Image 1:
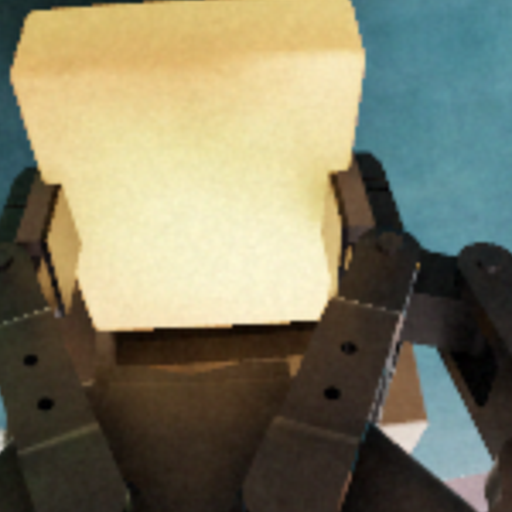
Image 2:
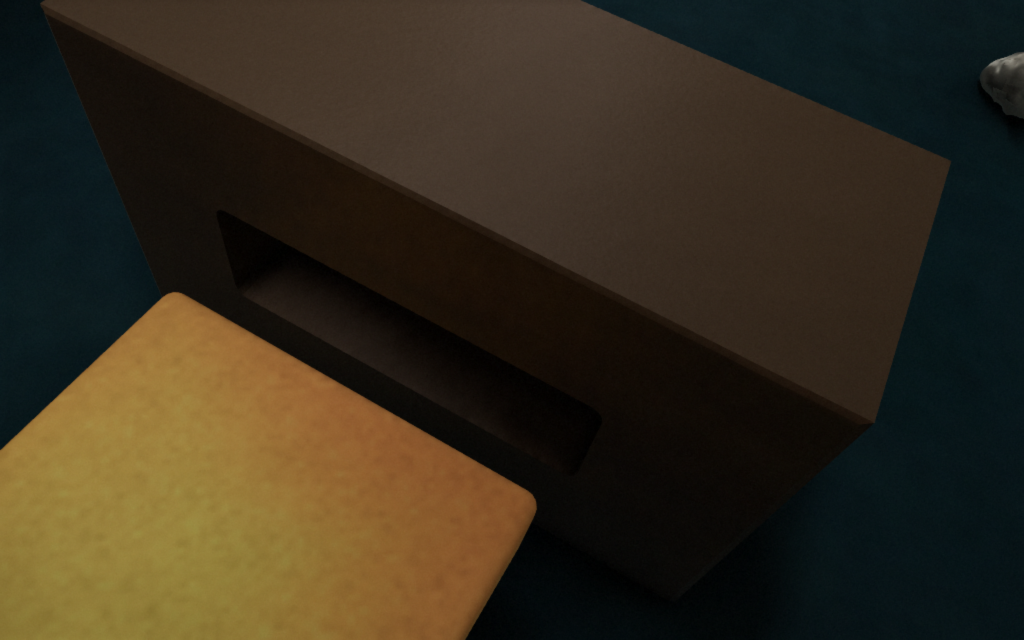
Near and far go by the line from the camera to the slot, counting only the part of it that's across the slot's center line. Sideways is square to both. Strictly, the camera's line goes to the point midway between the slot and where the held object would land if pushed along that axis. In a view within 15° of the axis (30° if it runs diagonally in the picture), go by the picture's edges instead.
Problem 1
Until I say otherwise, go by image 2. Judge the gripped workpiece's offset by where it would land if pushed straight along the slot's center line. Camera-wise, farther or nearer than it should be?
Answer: Farther
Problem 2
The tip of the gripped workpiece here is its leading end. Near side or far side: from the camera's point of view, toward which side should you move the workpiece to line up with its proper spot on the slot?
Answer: Near side
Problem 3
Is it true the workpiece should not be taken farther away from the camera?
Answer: Yes
